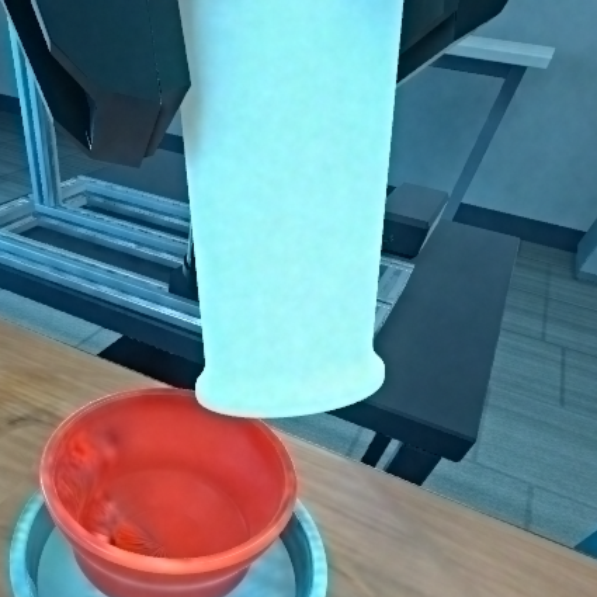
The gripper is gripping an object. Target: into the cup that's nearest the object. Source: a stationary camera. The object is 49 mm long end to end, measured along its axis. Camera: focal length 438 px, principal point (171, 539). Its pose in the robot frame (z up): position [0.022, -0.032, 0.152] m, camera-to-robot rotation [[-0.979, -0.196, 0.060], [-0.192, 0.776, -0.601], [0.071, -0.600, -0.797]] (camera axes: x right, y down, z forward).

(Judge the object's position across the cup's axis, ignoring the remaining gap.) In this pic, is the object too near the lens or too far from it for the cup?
Too far

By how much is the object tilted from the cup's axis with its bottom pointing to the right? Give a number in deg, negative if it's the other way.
16.1

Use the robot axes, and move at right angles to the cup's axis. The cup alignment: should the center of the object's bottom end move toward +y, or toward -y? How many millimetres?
6 mm +y

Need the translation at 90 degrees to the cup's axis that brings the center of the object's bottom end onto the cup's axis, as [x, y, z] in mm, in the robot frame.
[16.8, 6.4, 0.0]

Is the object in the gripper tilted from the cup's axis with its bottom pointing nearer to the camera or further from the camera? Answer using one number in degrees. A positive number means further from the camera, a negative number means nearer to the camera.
-16.0

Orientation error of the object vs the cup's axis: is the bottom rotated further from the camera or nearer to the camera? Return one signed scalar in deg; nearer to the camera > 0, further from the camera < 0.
16.0

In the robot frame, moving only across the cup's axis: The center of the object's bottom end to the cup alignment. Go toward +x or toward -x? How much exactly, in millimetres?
17 mm +x

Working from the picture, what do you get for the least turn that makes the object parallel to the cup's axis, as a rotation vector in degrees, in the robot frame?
[-16, -16, 0]

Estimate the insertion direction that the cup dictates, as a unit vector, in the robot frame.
[0.00, 0.00, -1.00]
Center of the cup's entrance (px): (170, 461)
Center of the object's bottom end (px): (285, 386)
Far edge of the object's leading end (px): (288, 363)
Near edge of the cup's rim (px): (142, 553)
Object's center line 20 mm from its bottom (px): (284, 240)
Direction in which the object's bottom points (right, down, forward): [0.15, 0.82, 0.56]
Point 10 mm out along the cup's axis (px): (175, 416)
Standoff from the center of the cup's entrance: 15 mm
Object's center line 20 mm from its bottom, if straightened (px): (328, 249)
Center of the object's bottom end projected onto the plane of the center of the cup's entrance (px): (263, 455)
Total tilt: 22.6°
